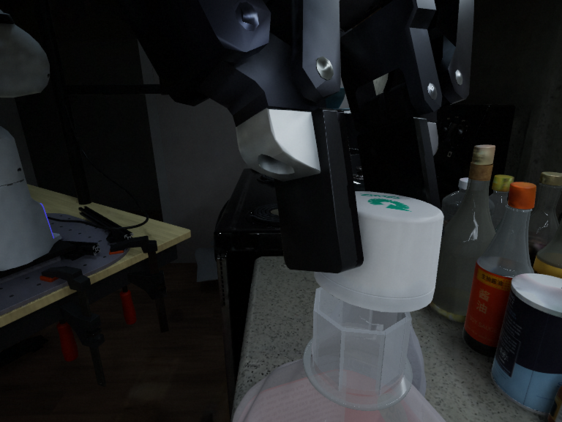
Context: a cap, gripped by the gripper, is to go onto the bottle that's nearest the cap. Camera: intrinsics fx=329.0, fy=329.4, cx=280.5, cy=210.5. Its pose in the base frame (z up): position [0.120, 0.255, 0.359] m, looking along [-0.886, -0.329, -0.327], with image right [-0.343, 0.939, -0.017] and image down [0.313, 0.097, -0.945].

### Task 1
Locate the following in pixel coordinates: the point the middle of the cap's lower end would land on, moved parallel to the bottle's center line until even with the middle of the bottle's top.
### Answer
[369, 297]

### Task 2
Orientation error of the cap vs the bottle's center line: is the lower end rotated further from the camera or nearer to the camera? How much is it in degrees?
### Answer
nearer, 5 deg

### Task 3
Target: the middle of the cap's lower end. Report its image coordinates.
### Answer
[370, 281]

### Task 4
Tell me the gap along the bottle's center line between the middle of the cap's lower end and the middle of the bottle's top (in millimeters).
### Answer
5.6 mm

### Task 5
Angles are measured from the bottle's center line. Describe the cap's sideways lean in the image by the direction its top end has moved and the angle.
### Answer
Right, 4°

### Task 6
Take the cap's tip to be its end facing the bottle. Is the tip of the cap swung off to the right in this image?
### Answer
No.

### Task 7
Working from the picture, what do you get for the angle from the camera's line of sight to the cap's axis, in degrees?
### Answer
65 deg

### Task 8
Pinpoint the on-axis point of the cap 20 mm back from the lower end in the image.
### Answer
[380, 214]

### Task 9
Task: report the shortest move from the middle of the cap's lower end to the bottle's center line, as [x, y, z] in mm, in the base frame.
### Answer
[3.3, -2.1, 0.0]

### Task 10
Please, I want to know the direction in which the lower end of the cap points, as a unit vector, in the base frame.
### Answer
[0.09, -0.06, -0.99]

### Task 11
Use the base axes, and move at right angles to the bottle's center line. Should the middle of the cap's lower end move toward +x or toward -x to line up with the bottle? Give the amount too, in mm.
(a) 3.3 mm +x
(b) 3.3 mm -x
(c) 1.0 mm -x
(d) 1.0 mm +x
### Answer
a

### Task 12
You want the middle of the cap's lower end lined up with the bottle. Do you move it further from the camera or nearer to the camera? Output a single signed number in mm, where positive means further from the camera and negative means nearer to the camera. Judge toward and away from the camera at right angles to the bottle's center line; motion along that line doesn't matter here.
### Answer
-3.1

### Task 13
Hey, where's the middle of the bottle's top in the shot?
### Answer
[360, 302]
